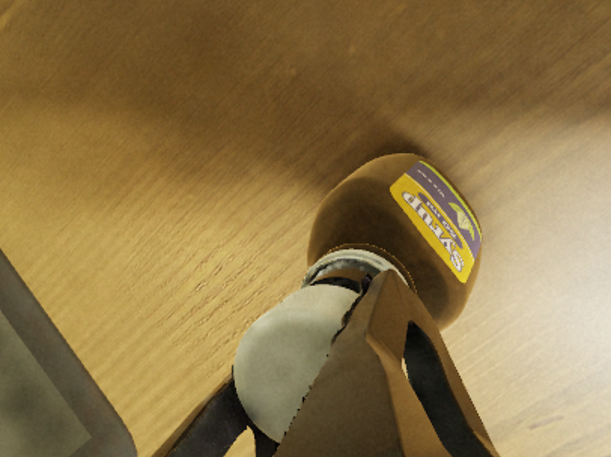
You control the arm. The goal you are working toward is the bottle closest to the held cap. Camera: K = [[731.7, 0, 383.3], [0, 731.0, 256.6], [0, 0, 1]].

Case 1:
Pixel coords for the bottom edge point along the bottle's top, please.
(341, 374)

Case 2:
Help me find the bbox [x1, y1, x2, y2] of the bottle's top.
[291, 277, 390, 374]

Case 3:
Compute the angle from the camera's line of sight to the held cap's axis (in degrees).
29°

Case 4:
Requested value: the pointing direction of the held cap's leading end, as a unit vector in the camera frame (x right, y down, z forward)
[0.29, -0.23, 0.93]

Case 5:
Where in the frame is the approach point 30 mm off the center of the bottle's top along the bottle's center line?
(295, 387)

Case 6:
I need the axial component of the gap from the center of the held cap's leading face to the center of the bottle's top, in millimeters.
19.7 mm

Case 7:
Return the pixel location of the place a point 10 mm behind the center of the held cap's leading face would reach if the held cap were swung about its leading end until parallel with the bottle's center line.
(315, 376)

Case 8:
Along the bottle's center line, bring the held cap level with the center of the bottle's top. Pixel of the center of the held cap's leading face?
(356, 317)

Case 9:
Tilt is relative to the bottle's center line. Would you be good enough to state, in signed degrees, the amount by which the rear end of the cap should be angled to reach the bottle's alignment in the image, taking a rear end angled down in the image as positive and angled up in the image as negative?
+4°

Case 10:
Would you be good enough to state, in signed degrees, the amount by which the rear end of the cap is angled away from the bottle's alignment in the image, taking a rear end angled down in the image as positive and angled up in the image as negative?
-4°

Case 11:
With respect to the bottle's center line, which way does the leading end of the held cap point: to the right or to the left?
right

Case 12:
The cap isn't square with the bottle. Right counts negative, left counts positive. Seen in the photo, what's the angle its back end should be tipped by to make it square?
-3°

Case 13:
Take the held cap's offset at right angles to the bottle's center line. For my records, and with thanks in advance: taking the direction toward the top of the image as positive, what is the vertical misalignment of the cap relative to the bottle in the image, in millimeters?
+2.8 mm

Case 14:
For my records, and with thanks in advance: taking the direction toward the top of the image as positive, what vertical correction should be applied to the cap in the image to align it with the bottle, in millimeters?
-2.8 mm
